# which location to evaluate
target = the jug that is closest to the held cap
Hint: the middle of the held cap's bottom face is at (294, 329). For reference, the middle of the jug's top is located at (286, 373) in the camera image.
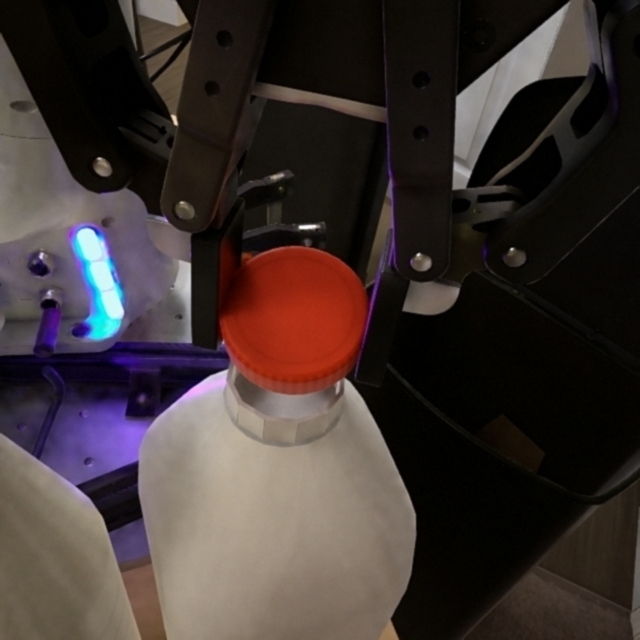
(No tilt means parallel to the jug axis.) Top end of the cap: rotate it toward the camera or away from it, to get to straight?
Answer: Away
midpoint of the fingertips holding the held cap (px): (292, 344)
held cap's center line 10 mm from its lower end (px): (295, 313)
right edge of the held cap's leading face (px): (365, 336)
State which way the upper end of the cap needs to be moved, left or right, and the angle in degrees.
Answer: Right, 2 degrees
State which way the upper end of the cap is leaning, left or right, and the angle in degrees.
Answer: Left, 2 degrees
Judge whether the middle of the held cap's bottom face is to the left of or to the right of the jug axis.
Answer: right
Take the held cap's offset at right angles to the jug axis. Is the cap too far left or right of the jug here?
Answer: right
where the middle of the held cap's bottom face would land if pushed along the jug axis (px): (291, 356)
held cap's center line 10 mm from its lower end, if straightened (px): (298, 303)
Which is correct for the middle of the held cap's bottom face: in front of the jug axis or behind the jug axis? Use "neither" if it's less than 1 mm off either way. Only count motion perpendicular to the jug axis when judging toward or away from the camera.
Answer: behind
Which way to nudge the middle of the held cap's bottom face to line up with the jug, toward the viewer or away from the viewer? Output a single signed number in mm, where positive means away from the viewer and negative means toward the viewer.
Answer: -6.8
